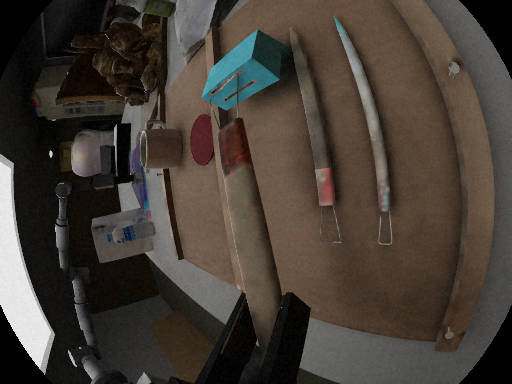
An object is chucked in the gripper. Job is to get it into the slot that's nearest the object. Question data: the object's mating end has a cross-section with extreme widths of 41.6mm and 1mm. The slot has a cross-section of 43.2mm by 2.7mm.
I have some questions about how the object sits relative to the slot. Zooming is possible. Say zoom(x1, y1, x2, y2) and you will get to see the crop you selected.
zoom(90, 30, 330, 270)
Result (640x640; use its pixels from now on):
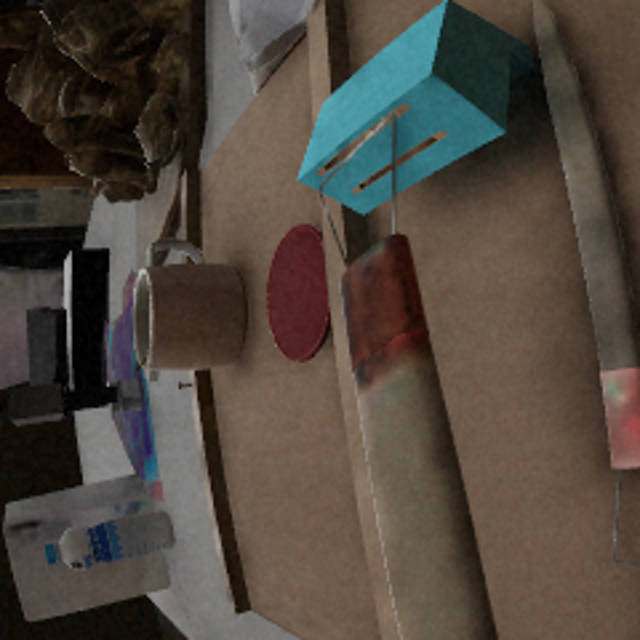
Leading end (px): x=353, y=150
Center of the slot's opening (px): x=358, y=142
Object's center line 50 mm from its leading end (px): x=373, y=264
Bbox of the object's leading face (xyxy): [318, 111, 394, 187]
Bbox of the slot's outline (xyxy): [325, 112, 397, 169]
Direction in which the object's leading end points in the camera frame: [-0.21, -0.94, 0.27]
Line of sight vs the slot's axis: 48 deg
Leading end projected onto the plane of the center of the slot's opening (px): x=357, y=136
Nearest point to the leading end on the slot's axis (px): x=354, y=156
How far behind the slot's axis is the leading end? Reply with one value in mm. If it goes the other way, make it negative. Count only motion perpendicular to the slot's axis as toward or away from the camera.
-3.2
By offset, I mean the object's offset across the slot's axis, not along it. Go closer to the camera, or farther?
Farther.
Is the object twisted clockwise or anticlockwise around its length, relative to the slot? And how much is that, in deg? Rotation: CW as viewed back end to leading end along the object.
Clockwise, 2 deg
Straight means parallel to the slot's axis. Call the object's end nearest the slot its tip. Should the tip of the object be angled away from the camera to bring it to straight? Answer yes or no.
no
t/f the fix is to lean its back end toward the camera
false
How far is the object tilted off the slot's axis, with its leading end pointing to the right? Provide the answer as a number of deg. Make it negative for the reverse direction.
-16
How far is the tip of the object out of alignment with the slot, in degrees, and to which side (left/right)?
16 degrees, left
